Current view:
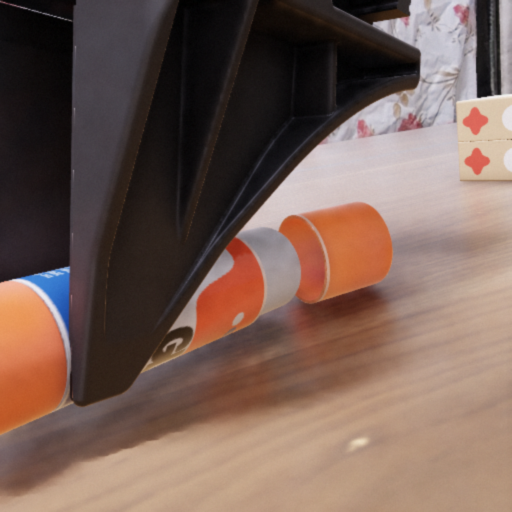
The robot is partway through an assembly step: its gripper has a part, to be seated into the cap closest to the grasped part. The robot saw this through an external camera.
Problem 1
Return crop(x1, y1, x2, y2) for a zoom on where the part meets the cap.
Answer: crop(150, 120, 400, 370)
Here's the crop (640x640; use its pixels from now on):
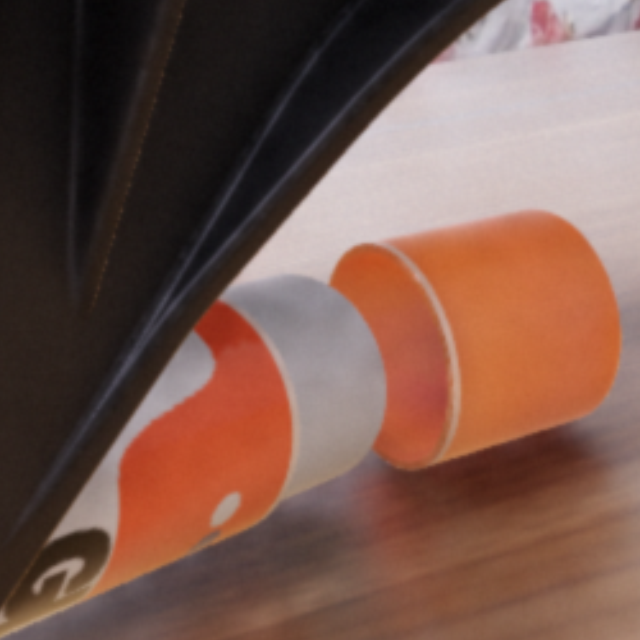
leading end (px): (298, 377)
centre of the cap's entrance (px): (384, 357)
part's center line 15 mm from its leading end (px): (216, 405)
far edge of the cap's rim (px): (334, 370)
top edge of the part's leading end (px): (269, 276)
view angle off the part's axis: 38°
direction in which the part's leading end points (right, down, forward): [0.60, -0.18, 0.78]
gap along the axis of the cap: 12 mm
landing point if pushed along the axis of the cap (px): (384, 355)

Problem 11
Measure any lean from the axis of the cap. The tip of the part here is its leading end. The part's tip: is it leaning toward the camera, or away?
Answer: away

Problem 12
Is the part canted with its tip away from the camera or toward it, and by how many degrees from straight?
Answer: Tip away from the camera, 25°
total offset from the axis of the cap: 0 mm
